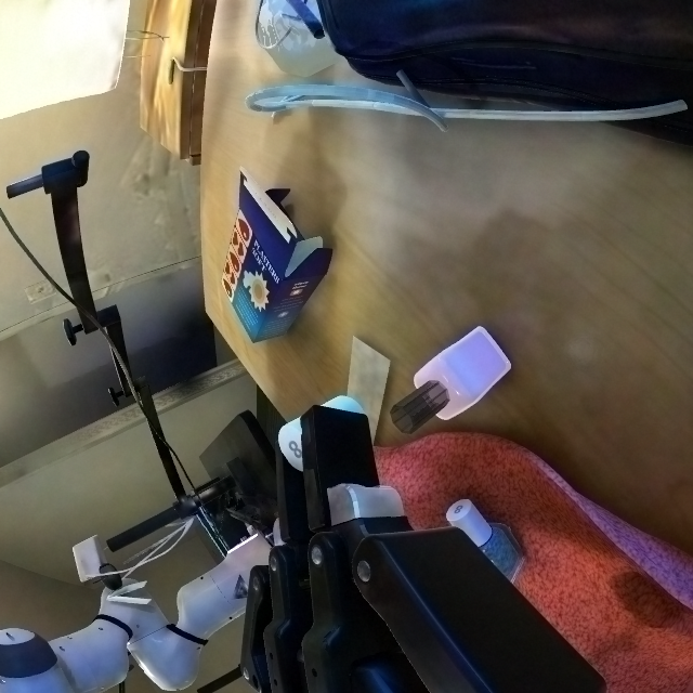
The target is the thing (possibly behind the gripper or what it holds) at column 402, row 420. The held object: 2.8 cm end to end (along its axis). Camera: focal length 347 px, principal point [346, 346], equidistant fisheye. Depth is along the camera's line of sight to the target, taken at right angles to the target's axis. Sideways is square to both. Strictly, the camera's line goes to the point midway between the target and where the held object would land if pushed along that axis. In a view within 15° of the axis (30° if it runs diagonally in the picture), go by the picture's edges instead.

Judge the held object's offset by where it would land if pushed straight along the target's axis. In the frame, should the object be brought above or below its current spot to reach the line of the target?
Below

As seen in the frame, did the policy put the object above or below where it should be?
Above

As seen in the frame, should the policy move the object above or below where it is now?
Below

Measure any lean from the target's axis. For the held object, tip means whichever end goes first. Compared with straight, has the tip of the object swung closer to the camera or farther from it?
farther

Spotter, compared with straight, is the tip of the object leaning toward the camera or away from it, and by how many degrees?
Away from the camera, 15°

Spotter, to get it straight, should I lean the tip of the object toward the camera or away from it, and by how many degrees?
Toward the camera, 15°

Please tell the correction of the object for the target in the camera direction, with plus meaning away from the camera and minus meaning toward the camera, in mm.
-2.2 mm

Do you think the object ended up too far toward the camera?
No
